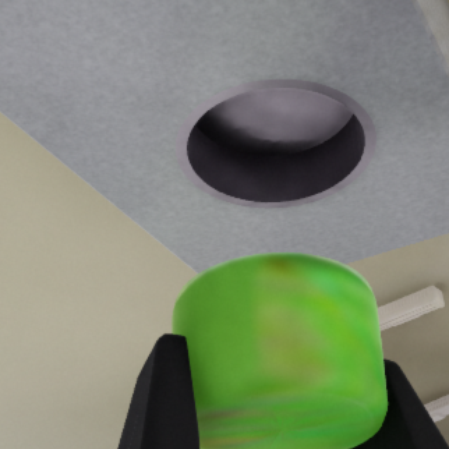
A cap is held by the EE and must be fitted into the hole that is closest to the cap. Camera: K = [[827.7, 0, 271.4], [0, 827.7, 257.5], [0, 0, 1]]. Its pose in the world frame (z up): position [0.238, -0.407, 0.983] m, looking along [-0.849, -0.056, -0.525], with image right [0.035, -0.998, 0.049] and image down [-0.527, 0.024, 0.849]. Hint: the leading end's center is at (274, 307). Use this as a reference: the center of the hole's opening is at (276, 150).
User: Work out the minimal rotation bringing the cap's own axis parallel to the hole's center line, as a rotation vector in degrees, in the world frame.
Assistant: [0, -2, 0]
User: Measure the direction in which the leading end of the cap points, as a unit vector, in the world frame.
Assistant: [-0.03, 0.00, -1.00]
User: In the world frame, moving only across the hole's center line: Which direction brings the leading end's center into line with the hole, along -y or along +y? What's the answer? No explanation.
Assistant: -y
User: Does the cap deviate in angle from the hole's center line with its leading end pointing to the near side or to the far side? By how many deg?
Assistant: far side, 2 degrees
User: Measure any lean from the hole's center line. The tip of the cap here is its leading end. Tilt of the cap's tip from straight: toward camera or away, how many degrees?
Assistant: Away, 2°
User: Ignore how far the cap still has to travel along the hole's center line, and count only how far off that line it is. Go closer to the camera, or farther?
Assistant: Farther.
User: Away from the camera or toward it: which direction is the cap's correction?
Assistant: Away from the camera.
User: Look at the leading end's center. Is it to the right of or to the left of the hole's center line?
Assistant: left
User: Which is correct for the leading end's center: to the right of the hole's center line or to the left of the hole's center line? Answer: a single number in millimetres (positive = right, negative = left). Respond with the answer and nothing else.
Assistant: -2
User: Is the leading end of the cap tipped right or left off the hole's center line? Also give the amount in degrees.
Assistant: 0 degrees
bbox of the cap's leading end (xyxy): [173, 251, 374, 353]
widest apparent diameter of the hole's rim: 178 px
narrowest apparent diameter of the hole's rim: 114 px
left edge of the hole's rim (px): (187, 155)
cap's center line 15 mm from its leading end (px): (280, 401)
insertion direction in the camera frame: [-0.05, -0.85, 0.53]
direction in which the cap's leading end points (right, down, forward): [-0.05, -0.83, 0.55]
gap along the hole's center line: 35 mm
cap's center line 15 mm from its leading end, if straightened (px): (279, 402)
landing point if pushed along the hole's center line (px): (263, 129)
